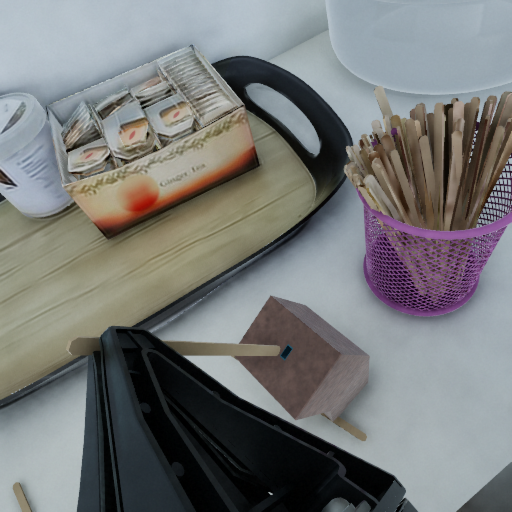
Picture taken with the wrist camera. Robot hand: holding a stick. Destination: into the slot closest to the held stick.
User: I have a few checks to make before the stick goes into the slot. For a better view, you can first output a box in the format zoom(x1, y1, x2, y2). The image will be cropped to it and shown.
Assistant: zoom(210, 310, 310, 410)
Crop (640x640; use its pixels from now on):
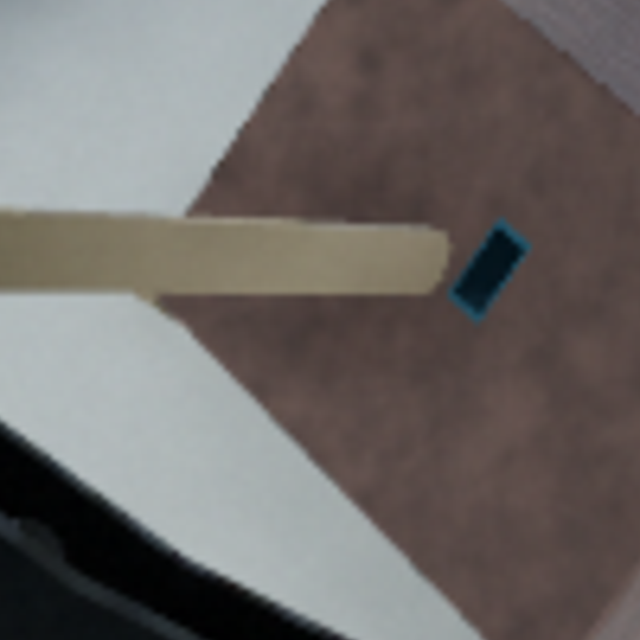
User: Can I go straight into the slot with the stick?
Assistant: Not yet. Twist the stick 20° clockwise, as seen from its tail end. Then push it straight in.
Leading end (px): (439, 261)
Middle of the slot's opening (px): (488, 270)
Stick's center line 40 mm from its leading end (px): (127, 253)
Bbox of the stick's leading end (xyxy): [423, 227, 455, 294]
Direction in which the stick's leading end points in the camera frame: [0.53, 0.21, 0.82]
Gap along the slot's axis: 8.7 mm
